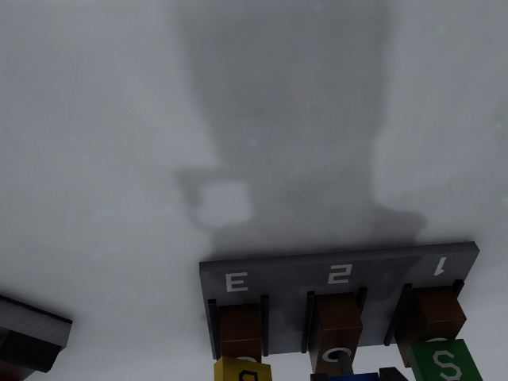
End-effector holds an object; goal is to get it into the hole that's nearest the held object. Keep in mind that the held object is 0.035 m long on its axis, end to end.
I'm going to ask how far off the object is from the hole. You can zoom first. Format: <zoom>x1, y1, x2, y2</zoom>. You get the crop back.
<zoom>290, 281, 390, 381</zoom>
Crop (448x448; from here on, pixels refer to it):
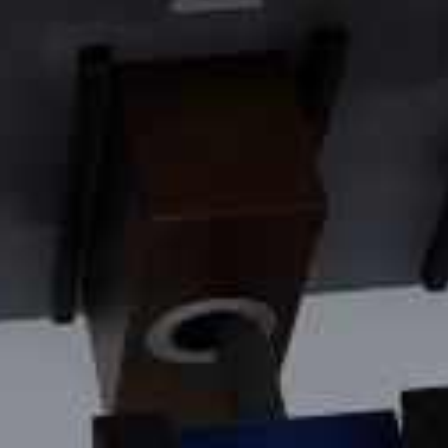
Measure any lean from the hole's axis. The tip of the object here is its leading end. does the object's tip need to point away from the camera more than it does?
yes
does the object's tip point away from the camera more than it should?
no
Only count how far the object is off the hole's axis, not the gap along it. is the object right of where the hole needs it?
yes
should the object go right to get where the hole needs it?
no
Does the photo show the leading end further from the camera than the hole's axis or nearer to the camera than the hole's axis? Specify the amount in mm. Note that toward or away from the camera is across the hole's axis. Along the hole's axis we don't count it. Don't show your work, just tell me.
1.8 mm nearer
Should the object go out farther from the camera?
Yes
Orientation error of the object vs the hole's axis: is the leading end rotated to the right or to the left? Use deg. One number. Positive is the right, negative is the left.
2
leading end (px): (237, 324)
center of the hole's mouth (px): (211, 331)
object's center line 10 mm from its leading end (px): (258, 422)
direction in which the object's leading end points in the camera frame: [-0.08, -0.76, 0.64]
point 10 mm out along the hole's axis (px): (233, 424)
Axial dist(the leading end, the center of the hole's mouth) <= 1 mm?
yes
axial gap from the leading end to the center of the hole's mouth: 0.6 mm
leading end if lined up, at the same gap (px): (212, 336)
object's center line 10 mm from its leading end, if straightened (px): (260, 417)
